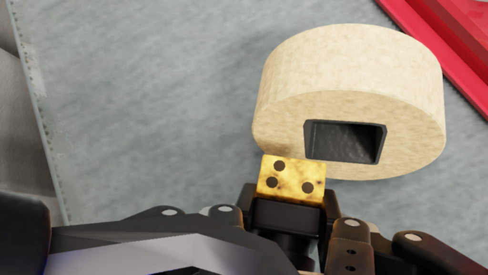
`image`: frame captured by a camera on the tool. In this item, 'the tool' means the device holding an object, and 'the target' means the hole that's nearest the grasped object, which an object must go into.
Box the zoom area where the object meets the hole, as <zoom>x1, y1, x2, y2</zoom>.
<zoom>150, 5, 420, 275</zoom>
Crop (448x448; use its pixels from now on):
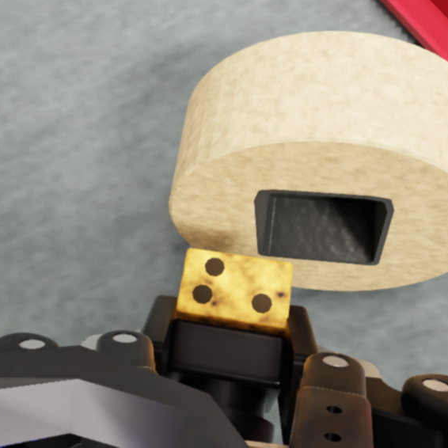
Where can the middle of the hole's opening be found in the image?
(319, 229)
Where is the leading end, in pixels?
(236, 278)
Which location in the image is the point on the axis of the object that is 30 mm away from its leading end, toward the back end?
(221, 382)
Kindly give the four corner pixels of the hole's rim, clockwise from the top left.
(259, 191), (390, 200), (373, 263), (262, 253)
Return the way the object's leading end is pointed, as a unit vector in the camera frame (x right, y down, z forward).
[0.18, -0.87, 0.46]
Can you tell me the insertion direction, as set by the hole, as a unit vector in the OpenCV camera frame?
[0.18, -0.87, 0.46]
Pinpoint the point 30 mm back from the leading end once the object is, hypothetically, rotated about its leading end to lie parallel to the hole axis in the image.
(222, 382)
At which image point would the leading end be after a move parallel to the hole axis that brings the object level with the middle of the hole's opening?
(244, 219)
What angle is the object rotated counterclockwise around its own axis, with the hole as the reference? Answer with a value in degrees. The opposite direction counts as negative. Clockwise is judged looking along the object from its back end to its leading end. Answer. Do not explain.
-7
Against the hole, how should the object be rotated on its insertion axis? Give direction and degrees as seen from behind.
Anticlockwise 7°
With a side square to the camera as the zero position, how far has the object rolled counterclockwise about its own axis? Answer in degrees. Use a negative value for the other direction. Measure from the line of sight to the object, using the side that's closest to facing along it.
0
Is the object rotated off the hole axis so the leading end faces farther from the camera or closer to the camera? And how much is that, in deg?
0°
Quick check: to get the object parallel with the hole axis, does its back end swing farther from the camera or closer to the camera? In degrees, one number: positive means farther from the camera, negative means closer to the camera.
0
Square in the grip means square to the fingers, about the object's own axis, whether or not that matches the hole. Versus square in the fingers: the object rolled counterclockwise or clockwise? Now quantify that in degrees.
0°
